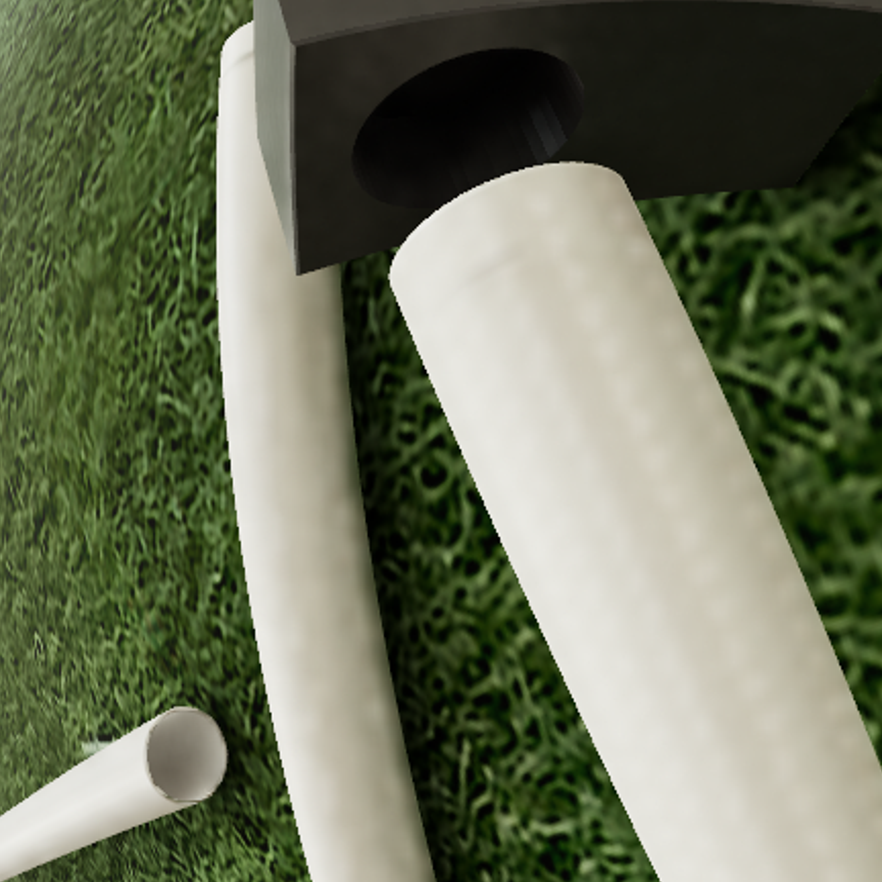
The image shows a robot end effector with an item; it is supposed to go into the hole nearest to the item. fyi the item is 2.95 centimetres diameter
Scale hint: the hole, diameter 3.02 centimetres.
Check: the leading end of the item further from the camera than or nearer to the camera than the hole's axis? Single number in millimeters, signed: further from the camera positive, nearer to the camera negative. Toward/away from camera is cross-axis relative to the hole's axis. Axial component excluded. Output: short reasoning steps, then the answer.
Leading end at [508, 234], hole at [469, 132]
Gap along the axis ≈ 19.9 mm
Pushed straight in, it lands at [465, 131]
Its miss has a component of 2.4 px nearer to the camera
Scale that way ≈ 4.61 px/mm
Offset = 2.4 / 4.61 = 0.5 mm
Answer: -0.5
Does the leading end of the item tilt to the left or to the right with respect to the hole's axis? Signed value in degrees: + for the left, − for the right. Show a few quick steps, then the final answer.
Leading end at [508, 234]
50 mm back along its center line: [665, 587]
If it were straight, that would be at [654, 583]
The difference has a component of 9.4 px to the right
At about 9.11 px/mm, that's 9.4 / 9.11 = 1.0 mm
Its rear end leans asin(1.0 / 50) = 1° that way, so its leading end points to the left
Answer: 1
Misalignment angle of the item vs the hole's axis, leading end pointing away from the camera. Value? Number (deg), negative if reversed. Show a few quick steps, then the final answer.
If it were straight, the item would be seen about 54° from end-on
It's seen about 62° from end-on
Its rear end leans 62 - 54 = 8° further from the camera, so its leading end points nearer to the camera
Answer: -8
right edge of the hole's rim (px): [584, 89]
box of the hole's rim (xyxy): [351, 47, 584, 207]
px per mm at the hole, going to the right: 8.1
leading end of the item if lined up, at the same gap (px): [512, 234]
